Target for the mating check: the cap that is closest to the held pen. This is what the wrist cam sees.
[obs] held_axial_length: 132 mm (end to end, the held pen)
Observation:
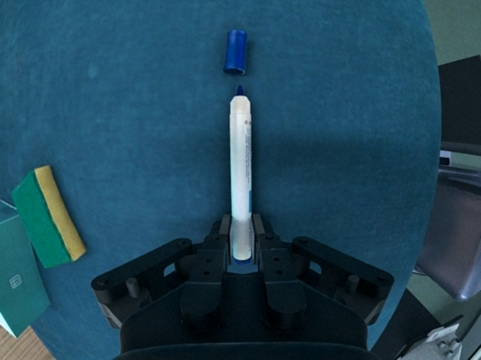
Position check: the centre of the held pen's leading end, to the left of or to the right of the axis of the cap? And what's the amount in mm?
right, 5 mm
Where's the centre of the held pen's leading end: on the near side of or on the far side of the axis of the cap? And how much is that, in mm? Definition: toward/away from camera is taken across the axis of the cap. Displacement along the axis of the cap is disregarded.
Can't tell exactly from this view: probably between 4 mm to the near side and 7 mm to the far side. A closer look or another angle would help.
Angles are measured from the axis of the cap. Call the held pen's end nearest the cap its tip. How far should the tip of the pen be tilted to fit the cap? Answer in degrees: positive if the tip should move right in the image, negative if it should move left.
+5°
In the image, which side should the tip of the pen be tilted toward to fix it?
Right
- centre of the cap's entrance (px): (233, 71)
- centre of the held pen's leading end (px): (240, 85)
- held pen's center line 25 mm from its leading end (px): (240, 121)
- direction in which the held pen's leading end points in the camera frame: [-0.01, -0.98, -0.21]
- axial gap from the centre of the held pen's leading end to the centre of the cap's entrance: 10 mm
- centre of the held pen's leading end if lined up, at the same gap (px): (232, 85)
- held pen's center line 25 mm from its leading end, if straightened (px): (236, 121)
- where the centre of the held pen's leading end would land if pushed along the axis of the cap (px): (241, 71)
